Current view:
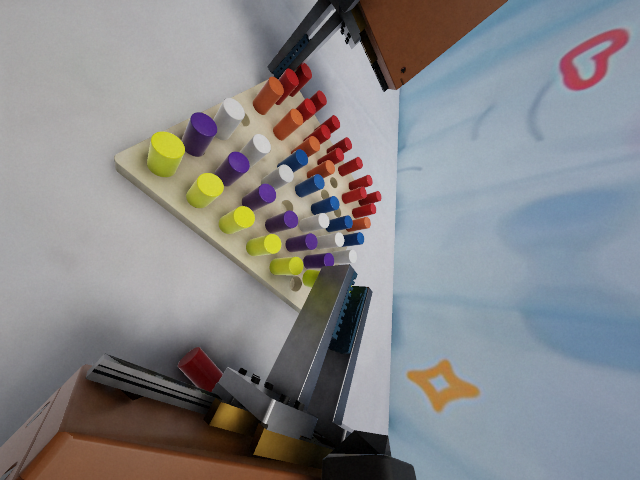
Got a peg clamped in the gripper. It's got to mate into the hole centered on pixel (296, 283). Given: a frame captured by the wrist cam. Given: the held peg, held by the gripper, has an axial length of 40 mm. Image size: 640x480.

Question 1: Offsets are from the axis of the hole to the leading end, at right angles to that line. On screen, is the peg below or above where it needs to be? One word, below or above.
above

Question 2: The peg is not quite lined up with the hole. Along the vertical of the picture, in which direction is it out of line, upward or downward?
Upward

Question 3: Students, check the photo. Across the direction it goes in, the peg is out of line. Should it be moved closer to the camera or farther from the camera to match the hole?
Farther

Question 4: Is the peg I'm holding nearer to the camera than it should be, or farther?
It's nearer than it should be.
